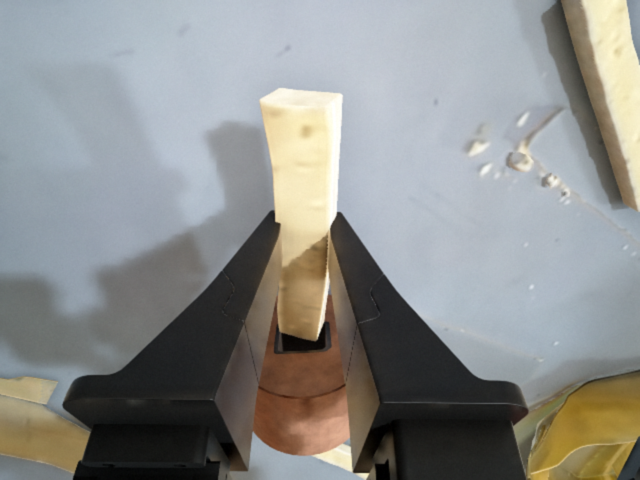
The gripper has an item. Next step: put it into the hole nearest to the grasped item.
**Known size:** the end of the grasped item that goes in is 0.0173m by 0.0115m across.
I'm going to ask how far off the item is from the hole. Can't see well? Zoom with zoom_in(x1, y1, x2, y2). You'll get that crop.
zoom_in(200, 160, 440, 400)
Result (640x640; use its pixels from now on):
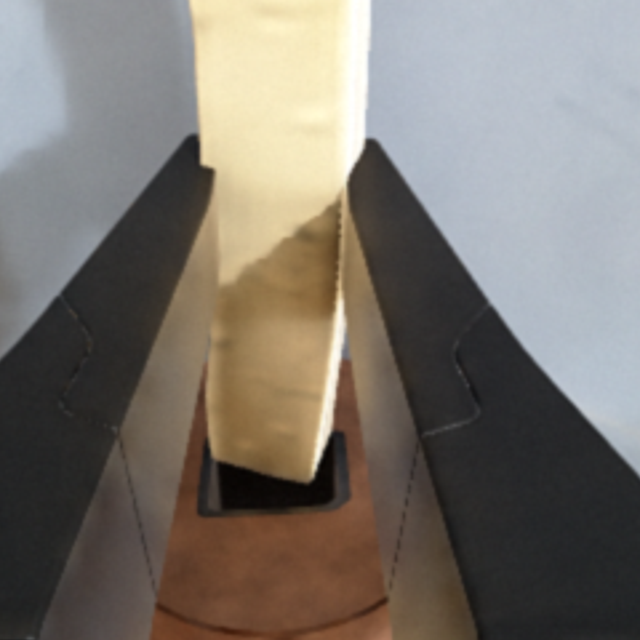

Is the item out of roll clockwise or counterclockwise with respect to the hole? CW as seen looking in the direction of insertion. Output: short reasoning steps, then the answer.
Across its leading end, its midline runs from (223, 432) to (321, 459)
Matched to the hole, that would run from (220, 447) to (324, 444)
So it's rolled about 20° clockwise
Answer: clockwise

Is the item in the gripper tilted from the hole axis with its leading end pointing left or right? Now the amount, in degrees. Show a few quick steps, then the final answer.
Leading end at (272, 446)
50 mm back along its center line: (270, 212)
If it were straight, that would be at (259, 174)
The difference has a component of 9.8 px right
At about 8.04 px/mm, that's 9.8 / 8.04 = 1.2 mm
Its rear end leans asin(1.2 / 50) = 1° that way, so its leading end points left
Answer: 1 degree left

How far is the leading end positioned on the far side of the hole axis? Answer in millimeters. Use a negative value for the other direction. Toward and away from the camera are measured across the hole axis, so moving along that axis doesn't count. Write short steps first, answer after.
Leading end at (272, 446), hole at (273, 472)
Gap along the axis ≈ 5.0 mm
Pushed straight in, it lands at (273, 468)
Its miss has a component of 4.2 px farther from the camera
Scale that way ≈ 4.97 px/mm
Offset = 4.2 / 4.97 = 0.8 mm
Answer: 0.8

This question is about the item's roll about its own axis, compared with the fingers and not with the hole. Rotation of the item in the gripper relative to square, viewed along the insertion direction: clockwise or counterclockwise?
Clockwise

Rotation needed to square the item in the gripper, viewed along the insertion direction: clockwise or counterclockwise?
Counterclockwise

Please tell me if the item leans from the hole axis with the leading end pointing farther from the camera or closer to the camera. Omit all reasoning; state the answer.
farther

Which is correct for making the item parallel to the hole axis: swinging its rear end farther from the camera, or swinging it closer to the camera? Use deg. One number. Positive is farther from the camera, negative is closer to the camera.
9
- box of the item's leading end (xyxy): [210, 403, 332, 491]
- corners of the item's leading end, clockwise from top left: (236, 403), (332, 429), (310, 491), (210, 463)
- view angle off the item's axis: 34 degrees
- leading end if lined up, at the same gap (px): (272, 450)
